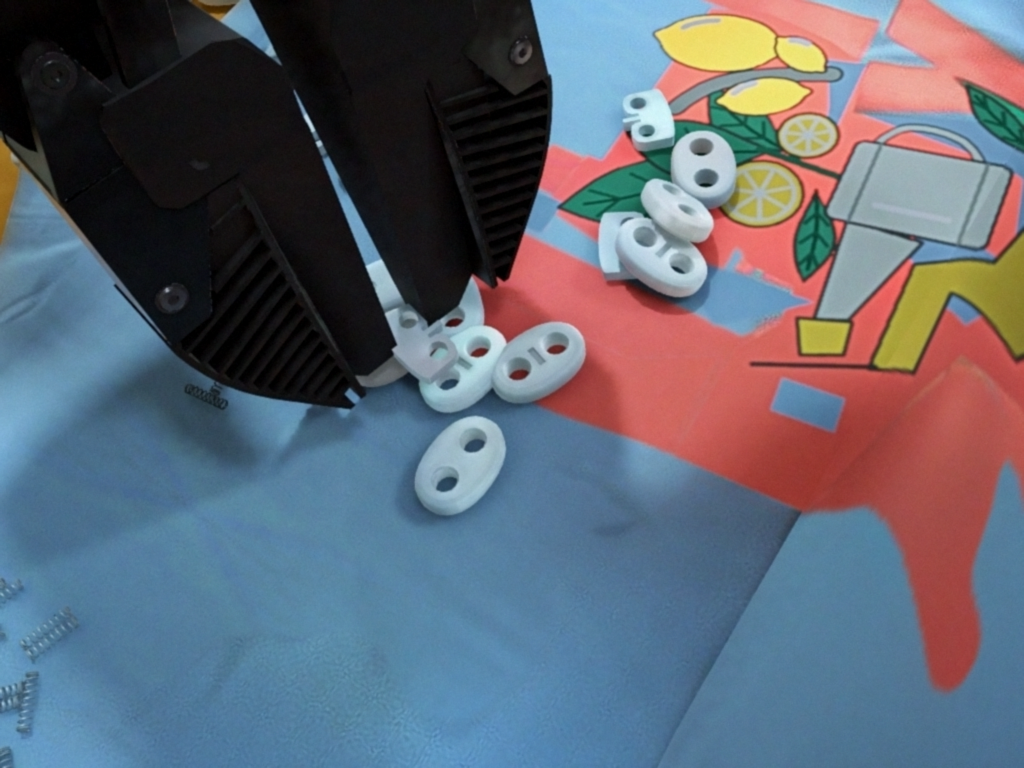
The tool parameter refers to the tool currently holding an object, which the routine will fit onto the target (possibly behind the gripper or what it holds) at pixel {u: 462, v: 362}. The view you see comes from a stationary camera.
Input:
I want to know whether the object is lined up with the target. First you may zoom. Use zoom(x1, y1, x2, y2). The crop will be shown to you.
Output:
zoom(270, 150, 580, 460)
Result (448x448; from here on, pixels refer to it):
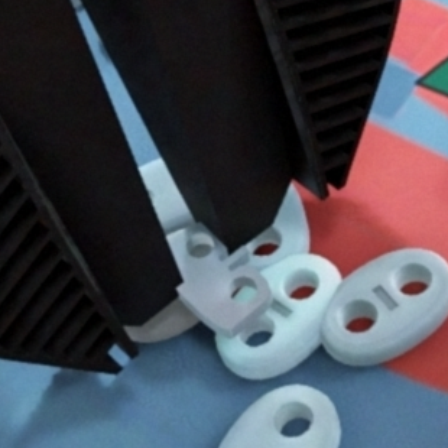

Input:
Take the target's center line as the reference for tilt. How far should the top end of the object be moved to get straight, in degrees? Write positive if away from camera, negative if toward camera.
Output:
+6.8°

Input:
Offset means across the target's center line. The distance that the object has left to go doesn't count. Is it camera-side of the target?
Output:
No.

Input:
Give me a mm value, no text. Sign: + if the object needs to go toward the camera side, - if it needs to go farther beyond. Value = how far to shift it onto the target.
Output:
6.4

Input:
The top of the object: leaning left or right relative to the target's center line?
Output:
right

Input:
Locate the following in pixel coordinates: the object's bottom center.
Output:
(217, 281)

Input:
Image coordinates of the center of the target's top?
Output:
(278, 307)

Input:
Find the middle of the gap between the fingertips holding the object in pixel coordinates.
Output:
(190, 253)

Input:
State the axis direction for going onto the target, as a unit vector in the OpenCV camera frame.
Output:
[0.13, 0.50, 0.85]

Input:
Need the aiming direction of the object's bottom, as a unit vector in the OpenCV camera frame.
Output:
[0.03, 0.43, 0.90]

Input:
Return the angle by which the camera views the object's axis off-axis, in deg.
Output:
28.9°

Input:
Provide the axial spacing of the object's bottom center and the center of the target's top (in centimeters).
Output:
0.27 cm

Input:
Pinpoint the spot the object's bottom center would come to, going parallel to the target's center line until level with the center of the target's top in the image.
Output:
(221, 291)

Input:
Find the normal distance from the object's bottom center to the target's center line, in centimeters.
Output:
0.97 cm
